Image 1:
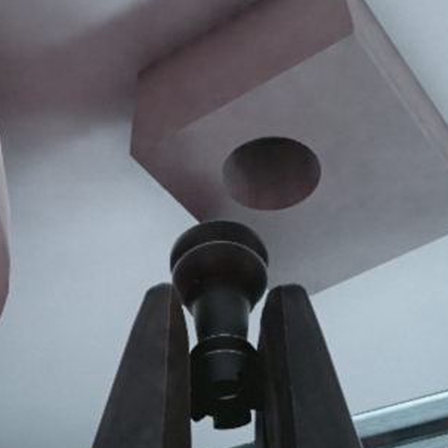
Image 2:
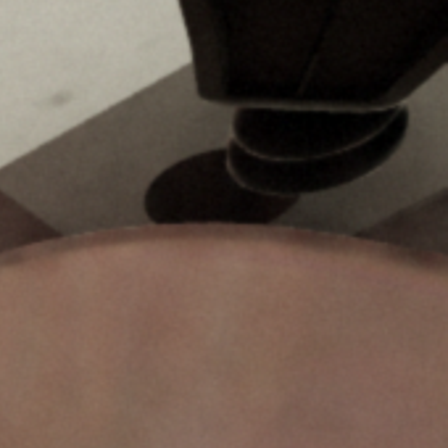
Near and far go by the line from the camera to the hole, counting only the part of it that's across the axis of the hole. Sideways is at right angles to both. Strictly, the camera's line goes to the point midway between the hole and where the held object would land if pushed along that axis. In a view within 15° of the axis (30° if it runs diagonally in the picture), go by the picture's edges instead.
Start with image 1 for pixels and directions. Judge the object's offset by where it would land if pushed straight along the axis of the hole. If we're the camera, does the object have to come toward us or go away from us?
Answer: toward us
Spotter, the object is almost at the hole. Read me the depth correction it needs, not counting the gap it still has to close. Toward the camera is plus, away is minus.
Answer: +5 mm
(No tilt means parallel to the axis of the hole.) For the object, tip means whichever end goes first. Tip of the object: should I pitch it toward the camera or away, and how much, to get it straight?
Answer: Toward, 4°
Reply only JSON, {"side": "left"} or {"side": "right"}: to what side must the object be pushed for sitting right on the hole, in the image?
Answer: {"side": "right"}
